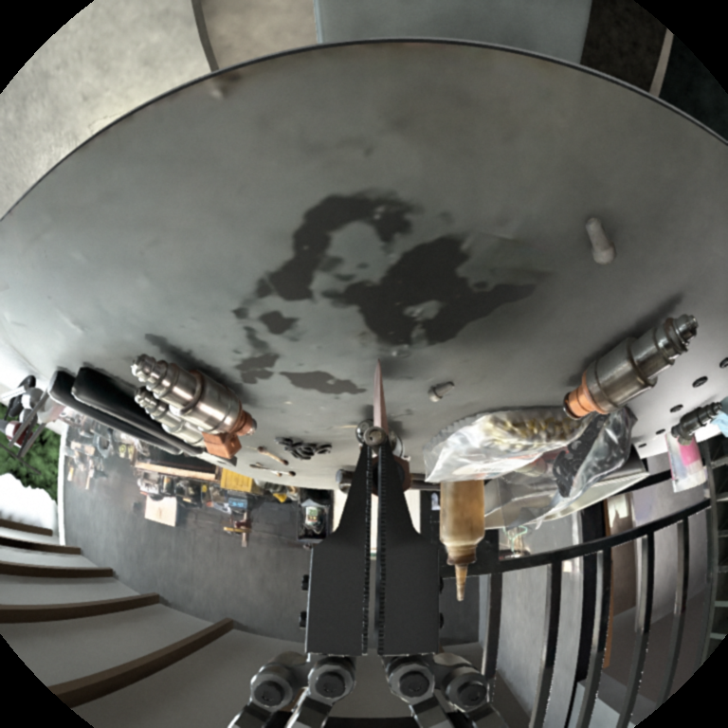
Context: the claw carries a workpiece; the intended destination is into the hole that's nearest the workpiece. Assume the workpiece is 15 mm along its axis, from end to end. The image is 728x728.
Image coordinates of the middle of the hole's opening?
[387, 475]

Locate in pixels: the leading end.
[379, 450]

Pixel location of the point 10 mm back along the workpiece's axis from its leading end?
[376, 441]

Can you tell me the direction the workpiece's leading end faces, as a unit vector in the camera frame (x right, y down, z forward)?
[0.12, 0.53, 0.84]

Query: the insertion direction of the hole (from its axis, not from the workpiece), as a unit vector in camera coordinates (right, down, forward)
[-0.09, 0.47, 0.88]

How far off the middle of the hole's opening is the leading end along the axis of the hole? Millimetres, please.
Can't tell exactly when looking along the axis: roughly 0 to 8 mm. A side view would help.

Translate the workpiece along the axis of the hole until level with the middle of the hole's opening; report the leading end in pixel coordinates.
[378, 451]

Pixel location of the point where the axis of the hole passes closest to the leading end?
[387, 475]

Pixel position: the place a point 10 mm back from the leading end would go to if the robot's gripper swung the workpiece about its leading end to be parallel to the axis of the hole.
[383, 443]

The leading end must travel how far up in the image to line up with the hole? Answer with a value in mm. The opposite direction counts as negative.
-7.9

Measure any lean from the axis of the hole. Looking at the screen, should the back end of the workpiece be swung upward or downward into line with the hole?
downward

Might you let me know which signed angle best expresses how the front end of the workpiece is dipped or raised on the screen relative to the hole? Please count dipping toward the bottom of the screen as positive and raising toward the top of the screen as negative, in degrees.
+4°

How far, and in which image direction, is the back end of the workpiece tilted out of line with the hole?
12° to the left

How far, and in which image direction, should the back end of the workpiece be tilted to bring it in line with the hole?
12° to the right
